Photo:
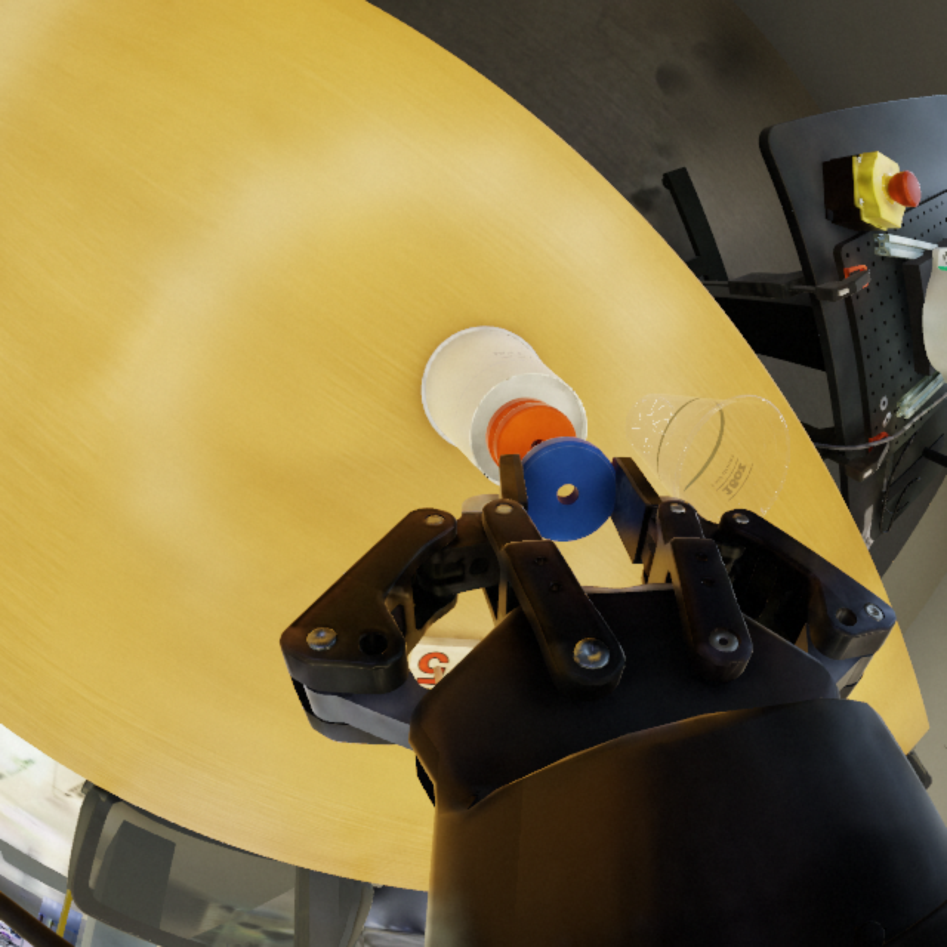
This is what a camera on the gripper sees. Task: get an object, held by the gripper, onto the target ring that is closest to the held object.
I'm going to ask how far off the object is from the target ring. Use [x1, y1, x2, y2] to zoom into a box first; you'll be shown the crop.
[440, 340, 640, 540]
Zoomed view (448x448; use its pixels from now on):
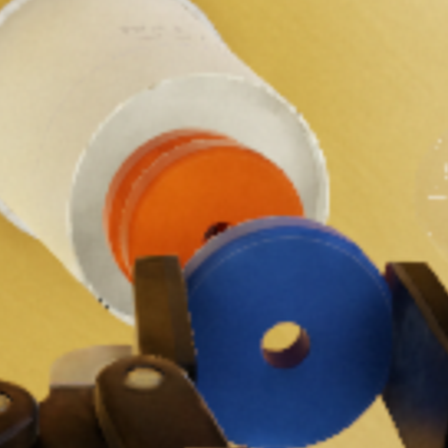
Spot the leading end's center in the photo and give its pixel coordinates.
x=275, y=325
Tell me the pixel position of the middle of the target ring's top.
x=221, y=241
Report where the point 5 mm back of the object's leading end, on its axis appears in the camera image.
x=280, y=335
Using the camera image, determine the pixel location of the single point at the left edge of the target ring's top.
x=129, y=245
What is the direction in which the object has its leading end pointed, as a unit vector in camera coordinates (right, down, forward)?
[0.01, -0.31, 0.95]
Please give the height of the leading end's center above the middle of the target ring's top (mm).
40.3 mm
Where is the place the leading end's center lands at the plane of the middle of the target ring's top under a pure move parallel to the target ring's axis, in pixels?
x=205, y=248
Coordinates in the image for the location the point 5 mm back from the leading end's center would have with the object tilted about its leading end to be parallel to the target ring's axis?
x=286, y=336
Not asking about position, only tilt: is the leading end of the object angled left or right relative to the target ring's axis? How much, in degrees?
Right, 11°
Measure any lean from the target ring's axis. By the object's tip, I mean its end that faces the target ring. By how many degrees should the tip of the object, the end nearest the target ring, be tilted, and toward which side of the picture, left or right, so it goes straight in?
11° to the left
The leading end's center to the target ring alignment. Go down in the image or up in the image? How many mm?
Up, 1.3 mm
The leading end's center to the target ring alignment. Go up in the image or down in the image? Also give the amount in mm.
Up, 1.3 mm
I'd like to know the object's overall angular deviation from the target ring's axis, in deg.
11°
